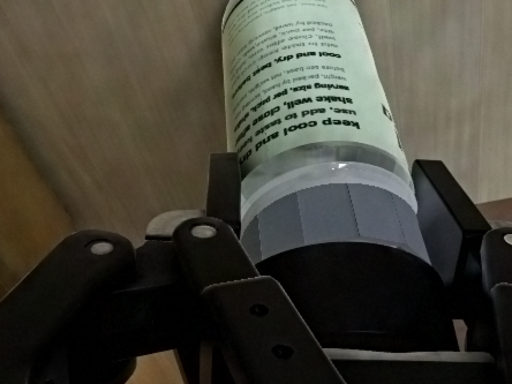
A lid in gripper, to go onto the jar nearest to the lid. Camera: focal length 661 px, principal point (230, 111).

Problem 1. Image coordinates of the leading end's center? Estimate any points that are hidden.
(333, 303)

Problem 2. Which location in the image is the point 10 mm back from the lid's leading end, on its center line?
(338, 345)

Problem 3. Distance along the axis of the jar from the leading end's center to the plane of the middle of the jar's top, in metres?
0.0026 m

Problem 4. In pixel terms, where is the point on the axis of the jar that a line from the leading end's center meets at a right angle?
(341, 303)

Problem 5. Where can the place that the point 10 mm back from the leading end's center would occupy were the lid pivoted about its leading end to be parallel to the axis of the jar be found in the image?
(341, 345)

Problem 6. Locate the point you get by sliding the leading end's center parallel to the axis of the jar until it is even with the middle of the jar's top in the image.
(331, 293)

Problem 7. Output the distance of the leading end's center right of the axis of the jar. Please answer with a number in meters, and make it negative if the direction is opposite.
-0.0017

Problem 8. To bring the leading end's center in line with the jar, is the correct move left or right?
Right

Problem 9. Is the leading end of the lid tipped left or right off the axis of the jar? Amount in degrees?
Right, 4 deg

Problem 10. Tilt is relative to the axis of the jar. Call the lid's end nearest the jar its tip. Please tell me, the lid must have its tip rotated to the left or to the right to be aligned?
To the left.

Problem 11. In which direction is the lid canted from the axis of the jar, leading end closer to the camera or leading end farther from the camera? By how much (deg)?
Closer, 1 deg

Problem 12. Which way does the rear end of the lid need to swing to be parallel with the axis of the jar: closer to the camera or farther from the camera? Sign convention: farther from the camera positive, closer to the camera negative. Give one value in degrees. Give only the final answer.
-1
